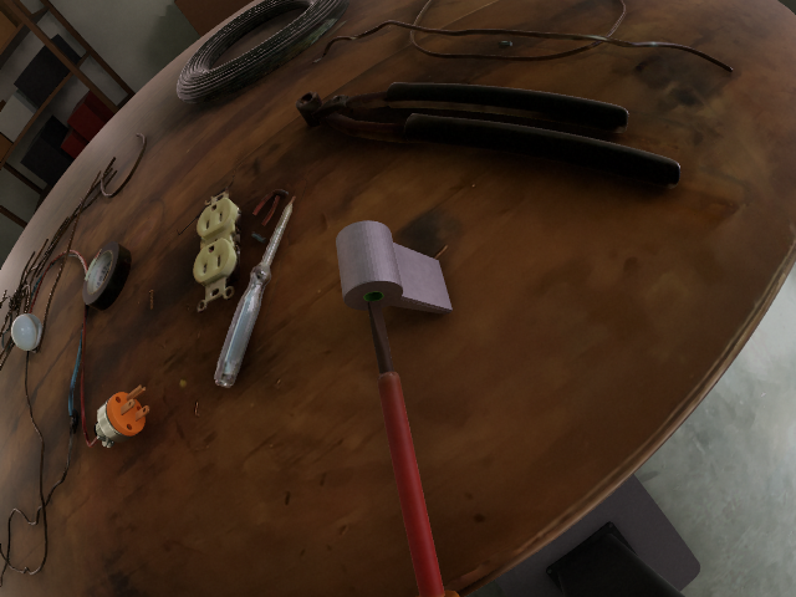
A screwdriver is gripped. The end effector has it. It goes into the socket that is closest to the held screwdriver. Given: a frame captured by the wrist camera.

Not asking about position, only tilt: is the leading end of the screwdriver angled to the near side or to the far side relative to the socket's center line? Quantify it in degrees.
0°
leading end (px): (373, 302)
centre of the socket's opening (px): (373, 296)
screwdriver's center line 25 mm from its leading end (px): (384, 359)
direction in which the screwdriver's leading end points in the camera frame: [-0.19, -0.87, 0.45]
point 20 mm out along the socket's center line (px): (381, 342)
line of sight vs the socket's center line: 62°
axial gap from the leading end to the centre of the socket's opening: 1.2 mm
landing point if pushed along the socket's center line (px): (373, 300)
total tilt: 0°
